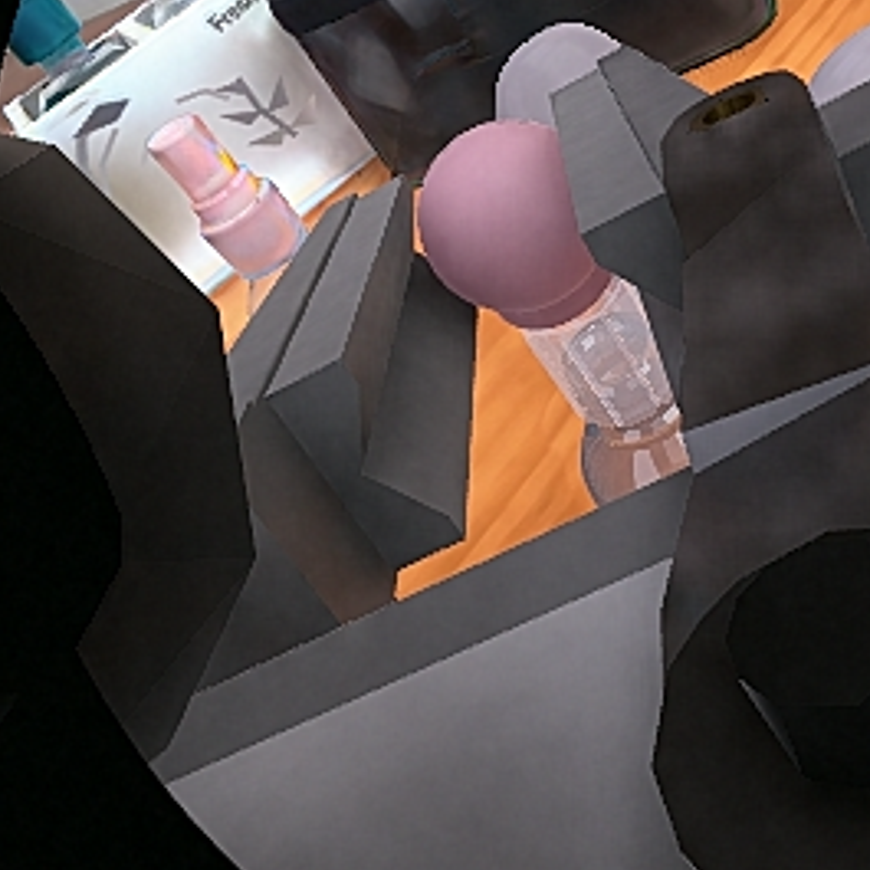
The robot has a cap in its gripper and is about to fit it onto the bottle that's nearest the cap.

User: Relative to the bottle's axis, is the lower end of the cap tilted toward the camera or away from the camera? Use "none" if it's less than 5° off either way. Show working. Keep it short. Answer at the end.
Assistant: If it were straight, the cap would be seen about 55° from end-on
It's seen about 45° from end-on
Its rear end leans 55 - 45 = 10° toward the camera, so its lower end points away from the camera
Answer: Away
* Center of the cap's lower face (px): [553, 273]
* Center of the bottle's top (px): [570, 290]
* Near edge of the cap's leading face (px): [580, 316]
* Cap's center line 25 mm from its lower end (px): [471, 156]
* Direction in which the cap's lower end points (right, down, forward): [0.43, 0.60, 0.68]
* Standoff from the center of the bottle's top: 4.0 mm
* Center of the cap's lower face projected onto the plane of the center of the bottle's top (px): [565, 292]
